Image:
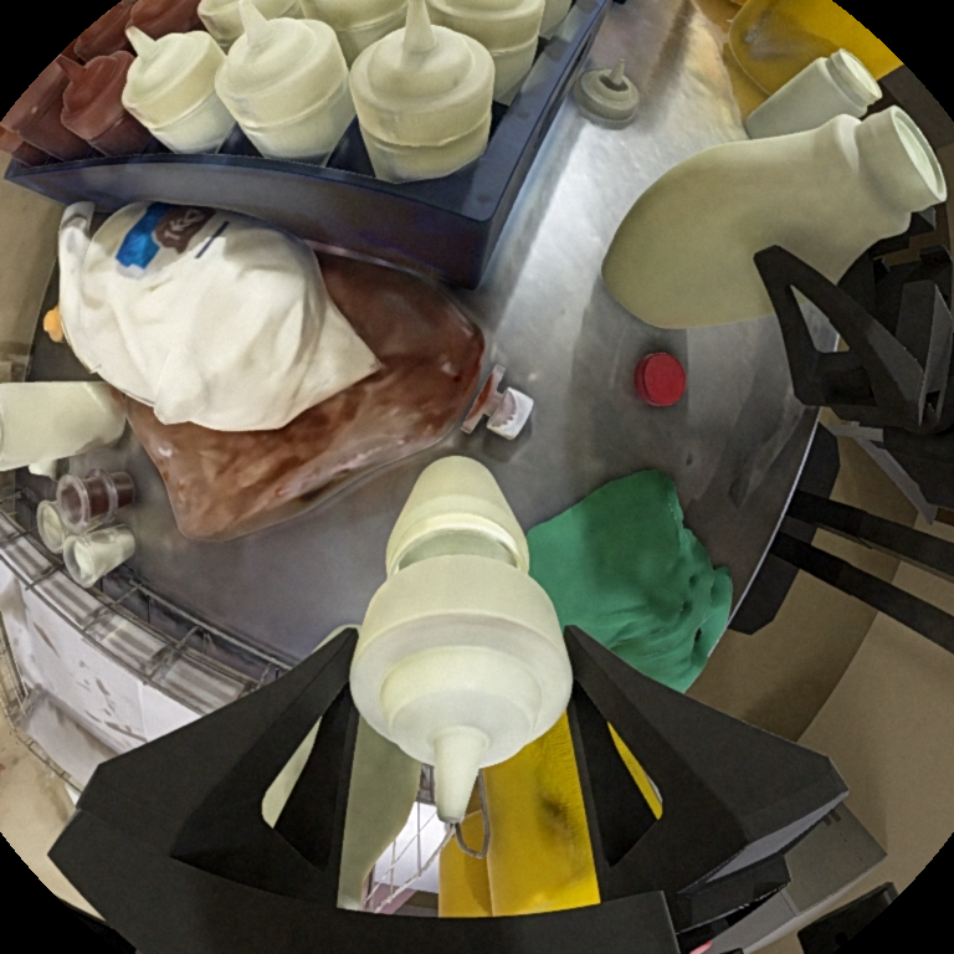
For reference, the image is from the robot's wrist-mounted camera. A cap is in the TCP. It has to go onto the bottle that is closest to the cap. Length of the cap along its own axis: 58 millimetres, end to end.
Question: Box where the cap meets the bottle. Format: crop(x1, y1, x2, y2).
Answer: crop(220, 434, 740, 954)
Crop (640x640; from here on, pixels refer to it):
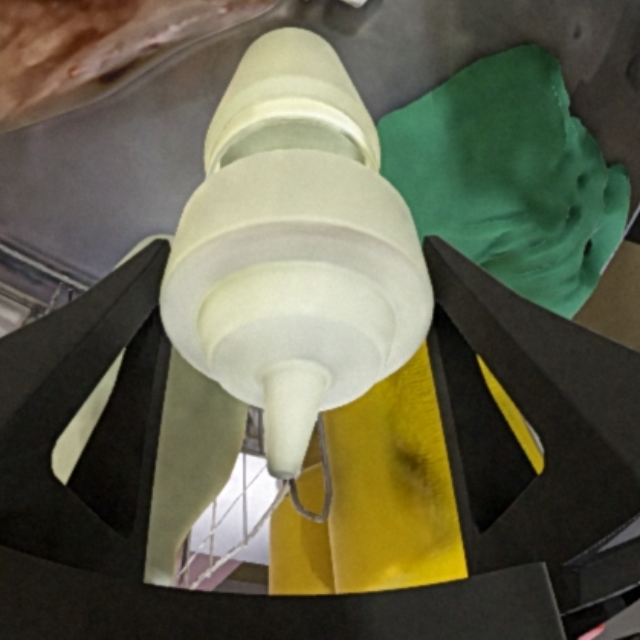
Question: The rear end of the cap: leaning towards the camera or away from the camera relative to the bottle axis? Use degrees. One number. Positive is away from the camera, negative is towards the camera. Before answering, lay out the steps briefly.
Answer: If it were straight, the cap would be seen about 32° from end-on
It's seen about 40° from end-on
Its rear end leans 40 - 32 = 8° away from the camera, so its leading end points towards the camera
Answer: 8
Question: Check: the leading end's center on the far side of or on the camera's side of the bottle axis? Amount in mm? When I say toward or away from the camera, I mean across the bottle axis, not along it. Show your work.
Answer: Leading end at [296, 251], bottle at [293, 198]
Gap along the axis ≈ 27.2 mm
Pushed straight on, it lands at [294, 199]
Its miss has a component of 0.4 px away from the camera
Scale that way ≈ 3.21 px/mm
Offset = 0.4 / 3.21 = 0.1 mm
Answer: 0.1 mm to the far side
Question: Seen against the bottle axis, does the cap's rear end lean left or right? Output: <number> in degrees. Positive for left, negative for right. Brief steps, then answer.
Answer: Leading end at [296, 251]
50 mm back along its center line: [296, 446]
If it were straight, that would be at [304, 424]
The difference has a component of 8.9 px left
At about 6.75 px/mm, that's 8.9 / 6.75 = 1.3 mm
Its rear end leans asin(1.3 / 50) = 1° that way, so its leading end points right
Answer: 1
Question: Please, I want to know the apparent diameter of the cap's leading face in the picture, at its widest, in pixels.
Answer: 236
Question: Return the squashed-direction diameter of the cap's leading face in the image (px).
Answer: 180
